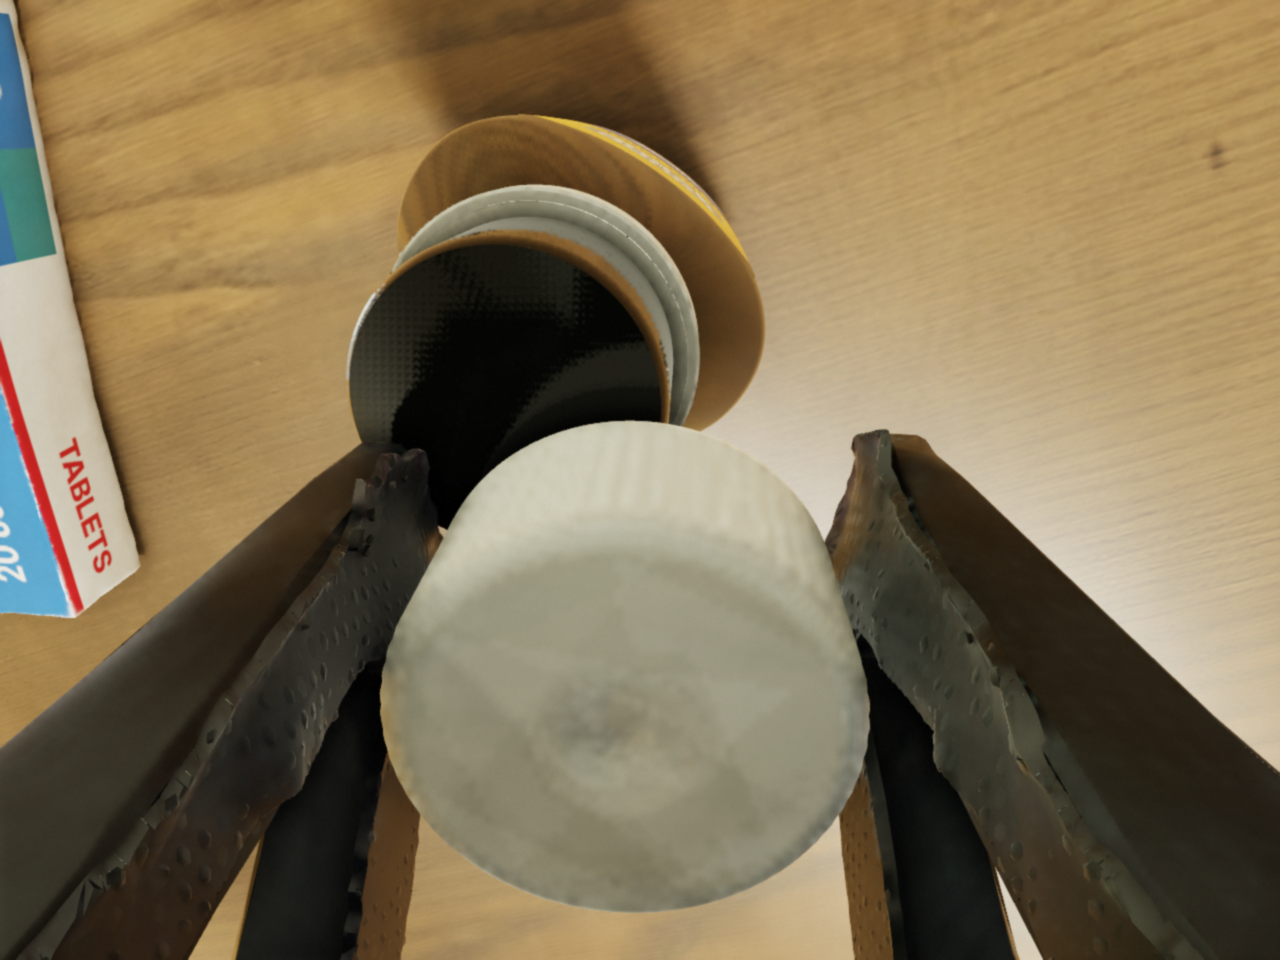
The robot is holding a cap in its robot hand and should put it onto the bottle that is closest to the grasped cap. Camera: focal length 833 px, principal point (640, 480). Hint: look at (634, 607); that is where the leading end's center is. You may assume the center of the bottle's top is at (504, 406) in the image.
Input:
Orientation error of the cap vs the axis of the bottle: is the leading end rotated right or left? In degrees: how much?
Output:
1 deg left

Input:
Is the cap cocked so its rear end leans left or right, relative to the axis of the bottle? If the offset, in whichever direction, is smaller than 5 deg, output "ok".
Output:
ok

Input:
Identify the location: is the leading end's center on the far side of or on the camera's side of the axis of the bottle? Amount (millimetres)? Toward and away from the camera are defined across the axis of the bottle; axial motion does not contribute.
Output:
10.5 mm to the far side

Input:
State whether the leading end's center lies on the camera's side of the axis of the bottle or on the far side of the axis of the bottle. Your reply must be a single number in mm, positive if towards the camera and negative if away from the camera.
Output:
-10.5

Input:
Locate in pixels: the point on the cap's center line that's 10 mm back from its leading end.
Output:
(626, 688)

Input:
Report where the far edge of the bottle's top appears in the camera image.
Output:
(465, 545)

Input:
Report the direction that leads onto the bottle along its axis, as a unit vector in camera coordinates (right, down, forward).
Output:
[0.06, -0.39, 0.92]

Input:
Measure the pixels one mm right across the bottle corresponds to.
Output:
13.3

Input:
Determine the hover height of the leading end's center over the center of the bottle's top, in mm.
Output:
4.9

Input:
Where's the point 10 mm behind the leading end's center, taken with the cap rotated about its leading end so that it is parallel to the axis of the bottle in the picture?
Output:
(624, 688)

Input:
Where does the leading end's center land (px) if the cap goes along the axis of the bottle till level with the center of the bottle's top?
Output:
(638, 576)

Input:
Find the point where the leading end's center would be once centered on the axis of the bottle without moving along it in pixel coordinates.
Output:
(489, 427)
